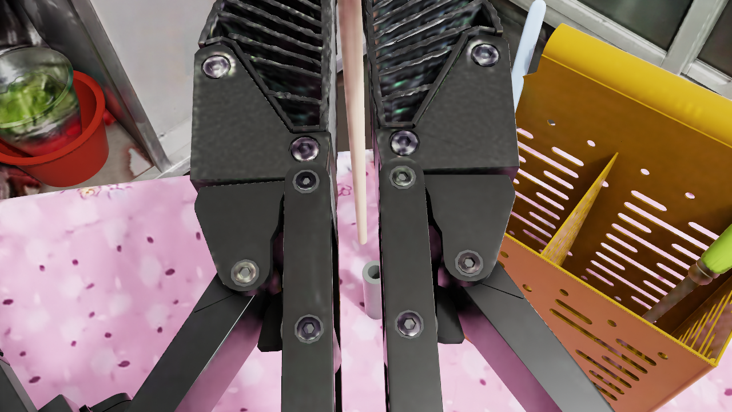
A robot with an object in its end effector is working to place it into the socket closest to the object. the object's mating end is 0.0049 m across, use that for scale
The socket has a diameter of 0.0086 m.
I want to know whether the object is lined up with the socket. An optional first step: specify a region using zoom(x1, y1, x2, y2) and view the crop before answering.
zoom(300, 200, 410, 310)
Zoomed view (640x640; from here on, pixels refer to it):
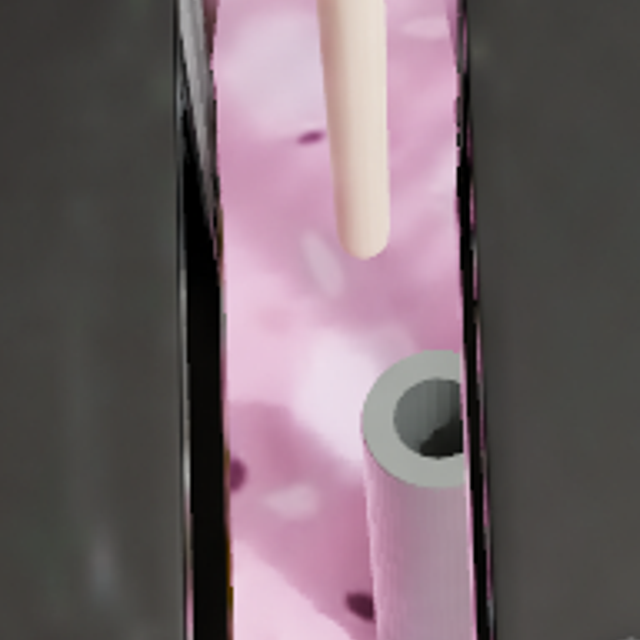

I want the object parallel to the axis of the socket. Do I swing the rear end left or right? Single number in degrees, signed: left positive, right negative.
1

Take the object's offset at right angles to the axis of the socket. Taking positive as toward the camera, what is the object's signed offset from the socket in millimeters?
+2.0 mm

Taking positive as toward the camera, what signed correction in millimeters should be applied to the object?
-2.0 mm

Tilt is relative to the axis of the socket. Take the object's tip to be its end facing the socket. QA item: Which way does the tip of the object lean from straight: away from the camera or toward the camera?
The tip leans 6° away from the camera.

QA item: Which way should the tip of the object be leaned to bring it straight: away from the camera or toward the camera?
The tip should be leaned 6° toward the camera.

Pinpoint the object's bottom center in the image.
[363, 239]

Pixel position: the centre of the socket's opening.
[438, 418]

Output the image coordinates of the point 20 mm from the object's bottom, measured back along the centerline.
[357, 142]

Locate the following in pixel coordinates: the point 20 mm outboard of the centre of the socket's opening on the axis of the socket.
[434, 318]

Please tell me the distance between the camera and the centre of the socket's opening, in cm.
34.7 cm

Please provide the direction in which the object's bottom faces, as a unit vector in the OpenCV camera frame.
[0.02, 0.45, 0.89]

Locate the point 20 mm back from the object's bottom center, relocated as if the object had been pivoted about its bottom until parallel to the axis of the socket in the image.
[354, 119]

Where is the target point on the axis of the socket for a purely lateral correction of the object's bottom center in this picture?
[430, 216]

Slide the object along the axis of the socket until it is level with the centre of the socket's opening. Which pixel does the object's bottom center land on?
[377, 440]
